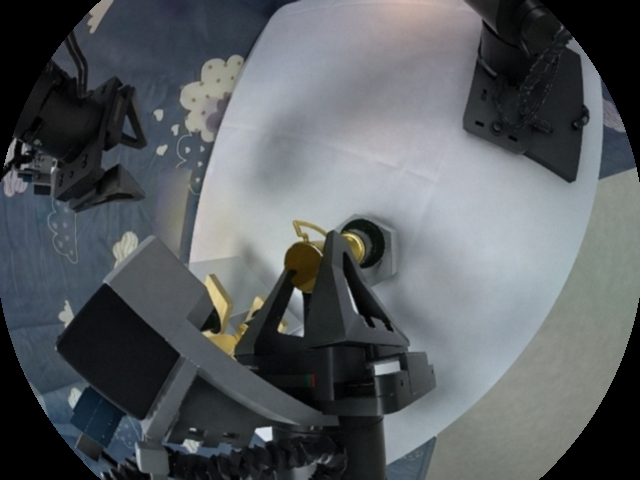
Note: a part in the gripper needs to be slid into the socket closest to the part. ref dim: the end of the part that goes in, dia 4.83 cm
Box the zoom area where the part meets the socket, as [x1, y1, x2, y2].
[270, 160, 410, 300]
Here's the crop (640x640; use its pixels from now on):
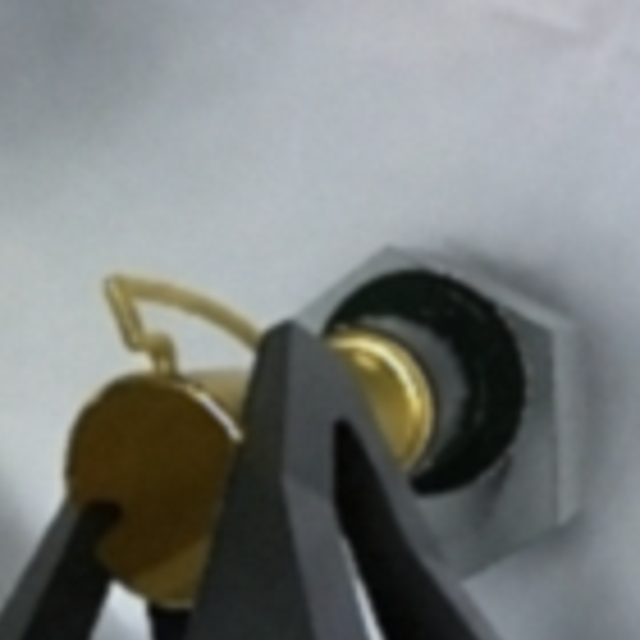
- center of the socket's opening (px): (397, 432)
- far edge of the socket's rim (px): (295, 458)
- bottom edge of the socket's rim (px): (427, 548)
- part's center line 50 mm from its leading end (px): (312, 428)
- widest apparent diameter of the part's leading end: 229 px
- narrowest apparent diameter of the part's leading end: 211 px
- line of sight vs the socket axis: 24 degrees
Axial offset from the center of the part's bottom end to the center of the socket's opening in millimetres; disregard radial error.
Unclear at this size: probably 0 to 13 mm. A closer look would settle it.
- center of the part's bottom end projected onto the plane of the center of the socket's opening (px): (428, 381)
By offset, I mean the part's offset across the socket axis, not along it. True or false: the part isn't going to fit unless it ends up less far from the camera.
False
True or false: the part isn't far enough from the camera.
True
